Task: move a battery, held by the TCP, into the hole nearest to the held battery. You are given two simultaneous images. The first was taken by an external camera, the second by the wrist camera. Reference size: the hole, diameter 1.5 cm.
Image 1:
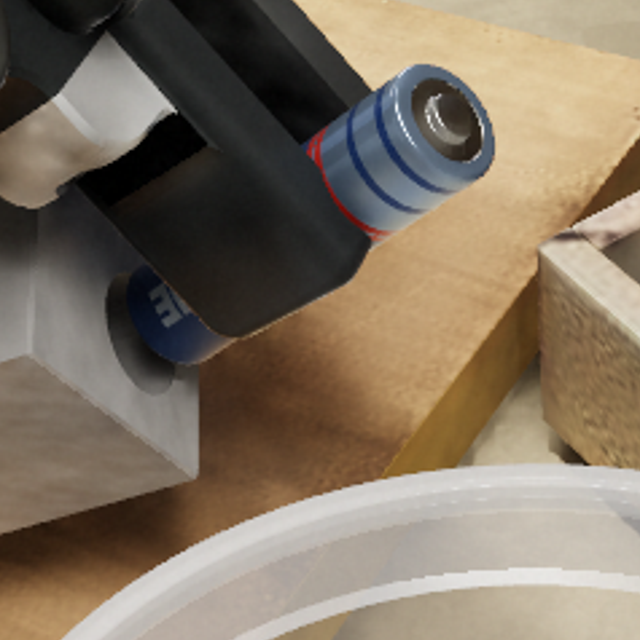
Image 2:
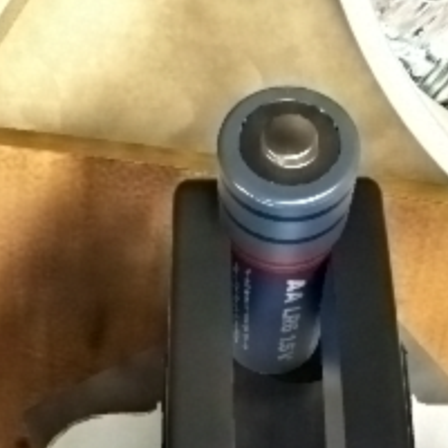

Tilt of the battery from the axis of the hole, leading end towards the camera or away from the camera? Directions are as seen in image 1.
Away
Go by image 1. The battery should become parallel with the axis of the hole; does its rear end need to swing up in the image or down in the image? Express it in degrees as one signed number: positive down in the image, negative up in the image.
12
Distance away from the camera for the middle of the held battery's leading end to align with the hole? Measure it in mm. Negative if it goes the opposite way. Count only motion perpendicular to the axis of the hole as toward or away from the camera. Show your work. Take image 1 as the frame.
Image 1: leading end at (171, 312), hole at (141, 333)
Image 2: leading end at (271, 330), hole at (304, 341)
Let g be the gap along the axis, d the offset away from image 1's camera, and s the offset downward in image 1
s ≈ -1.3 mm
In image 1 it looks 4.2 mm out along the axis: 0.88 g + 0.48 d = 4.2
In image 2 it looks -4.3 mm across the axis (right is positive): -0.82 d + 0.57 s = -4.3
Solving: g = 2.4 mm, d = 4.3 mm
=> -4.3
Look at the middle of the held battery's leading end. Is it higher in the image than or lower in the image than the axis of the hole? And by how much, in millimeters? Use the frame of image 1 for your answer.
1.3 mm higher
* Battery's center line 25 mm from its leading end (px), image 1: (302, 221)
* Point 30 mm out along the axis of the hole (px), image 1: (368, 261)
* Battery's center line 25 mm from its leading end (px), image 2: (278, 253)
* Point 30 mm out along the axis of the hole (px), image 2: (269, 184)
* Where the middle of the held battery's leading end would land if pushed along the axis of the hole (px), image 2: (273, 340)
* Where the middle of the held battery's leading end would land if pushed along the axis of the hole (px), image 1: (154, 318)
